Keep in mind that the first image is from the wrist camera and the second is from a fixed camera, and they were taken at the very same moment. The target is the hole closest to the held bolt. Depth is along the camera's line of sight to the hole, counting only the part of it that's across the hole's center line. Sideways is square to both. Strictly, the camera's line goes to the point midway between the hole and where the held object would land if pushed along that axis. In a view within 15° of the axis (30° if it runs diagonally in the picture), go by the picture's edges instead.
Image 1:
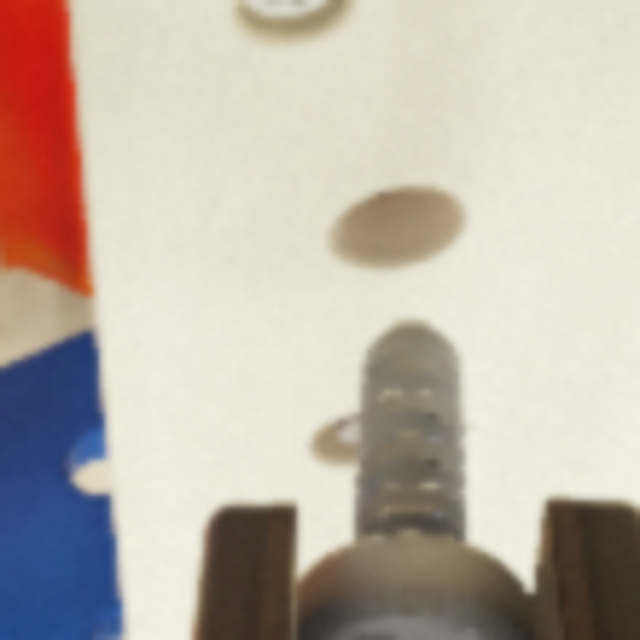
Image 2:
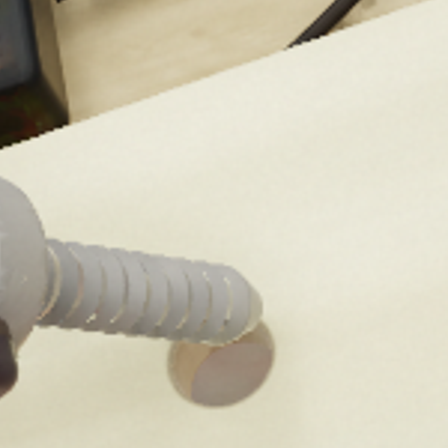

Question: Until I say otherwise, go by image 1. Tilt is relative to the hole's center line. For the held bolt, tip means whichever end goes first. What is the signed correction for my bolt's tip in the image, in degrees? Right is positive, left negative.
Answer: -6.7°
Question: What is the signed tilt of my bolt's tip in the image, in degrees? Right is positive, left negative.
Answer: 6.7°
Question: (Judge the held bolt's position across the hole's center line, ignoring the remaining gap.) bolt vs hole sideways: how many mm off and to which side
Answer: 1.2 mm, left
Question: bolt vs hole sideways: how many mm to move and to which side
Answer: 1.2 mm, right
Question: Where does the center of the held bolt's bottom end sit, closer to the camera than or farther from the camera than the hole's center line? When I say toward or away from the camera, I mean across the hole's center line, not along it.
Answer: farther
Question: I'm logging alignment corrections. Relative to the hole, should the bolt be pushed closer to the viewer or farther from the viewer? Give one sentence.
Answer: It should be pushed closer to the viewer.
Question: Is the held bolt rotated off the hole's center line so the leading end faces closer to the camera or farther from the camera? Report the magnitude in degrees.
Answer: 29.6° farther
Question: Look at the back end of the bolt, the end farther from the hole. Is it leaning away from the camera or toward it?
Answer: Toward it
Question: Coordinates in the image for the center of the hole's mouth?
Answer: (398, 230)
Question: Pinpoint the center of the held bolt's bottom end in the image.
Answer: (411, 344)
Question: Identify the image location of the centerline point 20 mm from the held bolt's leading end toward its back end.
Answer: (411, 468)
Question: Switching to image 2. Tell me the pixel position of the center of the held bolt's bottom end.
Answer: (243, 307)
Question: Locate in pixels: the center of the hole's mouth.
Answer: (220, 356)
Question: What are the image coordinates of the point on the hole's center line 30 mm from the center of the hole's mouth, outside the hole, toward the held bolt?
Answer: (140, 231)
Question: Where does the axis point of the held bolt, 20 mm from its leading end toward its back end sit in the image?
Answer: (125, 292)
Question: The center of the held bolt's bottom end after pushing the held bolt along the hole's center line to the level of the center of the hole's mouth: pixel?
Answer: (264, 343)
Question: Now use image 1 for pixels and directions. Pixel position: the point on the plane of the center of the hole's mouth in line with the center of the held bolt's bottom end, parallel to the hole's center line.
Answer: (393, 263)
